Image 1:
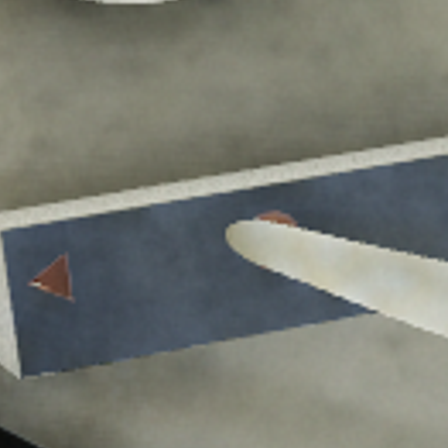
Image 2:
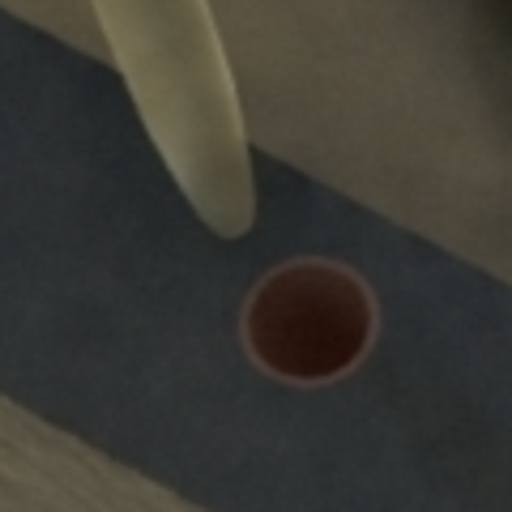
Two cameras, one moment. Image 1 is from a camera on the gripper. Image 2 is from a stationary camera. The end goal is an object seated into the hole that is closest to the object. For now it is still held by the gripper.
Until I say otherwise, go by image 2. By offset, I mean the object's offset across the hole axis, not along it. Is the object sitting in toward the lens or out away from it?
out
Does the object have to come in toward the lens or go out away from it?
in
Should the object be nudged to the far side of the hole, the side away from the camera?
No
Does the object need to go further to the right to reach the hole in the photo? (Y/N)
Y
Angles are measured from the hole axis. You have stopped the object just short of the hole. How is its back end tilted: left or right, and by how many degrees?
Left, 2°
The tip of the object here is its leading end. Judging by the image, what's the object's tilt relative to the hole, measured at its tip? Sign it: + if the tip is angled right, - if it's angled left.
2°
